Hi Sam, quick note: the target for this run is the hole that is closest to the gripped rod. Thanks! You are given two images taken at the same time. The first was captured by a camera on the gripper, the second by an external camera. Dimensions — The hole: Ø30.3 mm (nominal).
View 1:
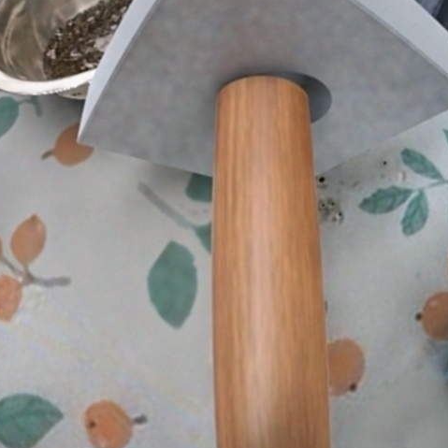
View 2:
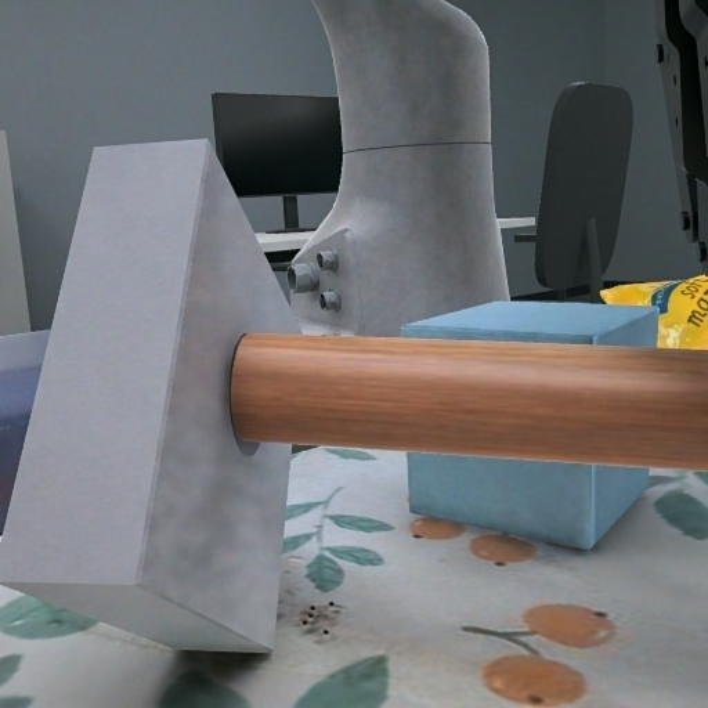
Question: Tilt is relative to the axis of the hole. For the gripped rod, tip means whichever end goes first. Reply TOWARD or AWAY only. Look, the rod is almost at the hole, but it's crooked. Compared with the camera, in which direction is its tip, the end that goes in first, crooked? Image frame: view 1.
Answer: TOWARD

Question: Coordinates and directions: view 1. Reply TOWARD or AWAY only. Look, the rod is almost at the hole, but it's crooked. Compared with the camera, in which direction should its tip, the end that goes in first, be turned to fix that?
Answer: AWAY

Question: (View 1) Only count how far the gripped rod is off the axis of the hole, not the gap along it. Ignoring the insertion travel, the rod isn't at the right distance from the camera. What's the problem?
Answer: It's too close to the camera.

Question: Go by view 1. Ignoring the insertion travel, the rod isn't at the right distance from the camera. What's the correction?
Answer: Move it farther from the camera.

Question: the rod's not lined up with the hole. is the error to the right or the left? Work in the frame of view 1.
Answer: to the left
